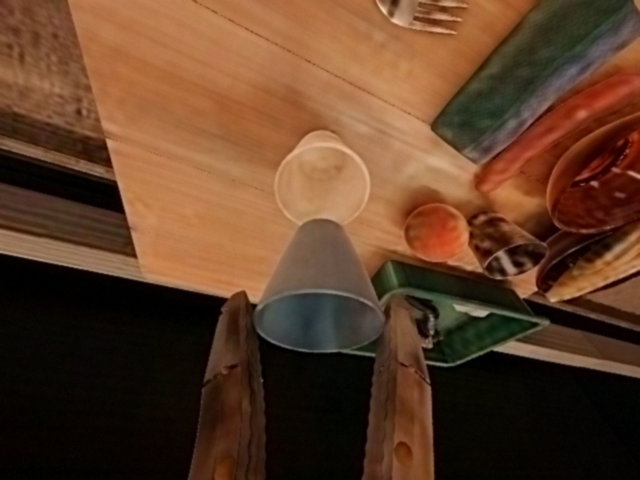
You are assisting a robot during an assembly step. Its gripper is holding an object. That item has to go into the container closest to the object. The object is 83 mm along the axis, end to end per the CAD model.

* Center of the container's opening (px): (322, 193)
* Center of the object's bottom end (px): (321, 238)
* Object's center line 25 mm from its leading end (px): (320, 259)
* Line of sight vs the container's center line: 30 degrees
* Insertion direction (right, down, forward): [0.00, -0.67, 0.74]
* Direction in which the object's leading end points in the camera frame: [0.02, -0.68, 0.74]
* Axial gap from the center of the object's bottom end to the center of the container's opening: 32.5 mm
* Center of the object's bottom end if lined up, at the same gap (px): (322, 213)
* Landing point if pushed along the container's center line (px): (320, 217)
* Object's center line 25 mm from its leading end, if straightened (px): (321, 259)
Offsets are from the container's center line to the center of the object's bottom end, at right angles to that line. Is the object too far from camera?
Yes
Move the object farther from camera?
No
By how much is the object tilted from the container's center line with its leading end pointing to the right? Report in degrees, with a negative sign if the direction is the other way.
1
